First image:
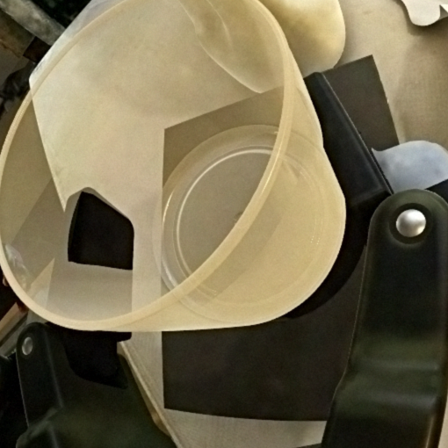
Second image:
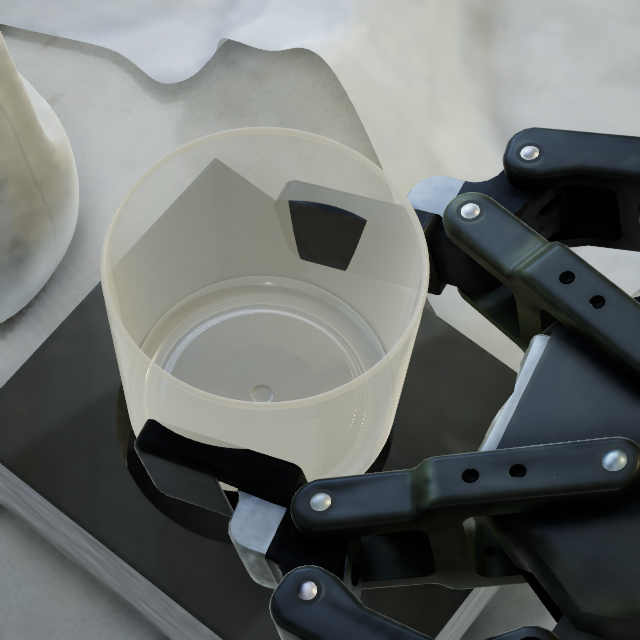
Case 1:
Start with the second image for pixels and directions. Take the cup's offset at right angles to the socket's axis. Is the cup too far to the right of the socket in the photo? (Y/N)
Y
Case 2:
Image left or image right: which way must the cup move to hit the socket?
Image left
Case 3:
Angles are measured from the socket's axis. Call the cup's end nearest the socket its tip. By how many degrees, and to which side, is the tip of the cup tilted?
2° to the left
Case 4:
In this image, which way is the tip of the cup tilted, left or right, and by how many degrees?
Left, 2 degrees
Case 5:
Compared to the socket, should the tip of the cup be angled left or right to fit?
Right.
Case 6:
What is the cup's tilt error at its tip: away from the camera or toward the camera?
The tip is off by 5° toward the camera.
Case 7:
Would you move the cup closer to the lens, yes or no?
No
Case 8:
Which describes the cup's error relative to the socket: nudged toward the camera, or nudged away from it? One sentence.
It's nudged toward the camera.
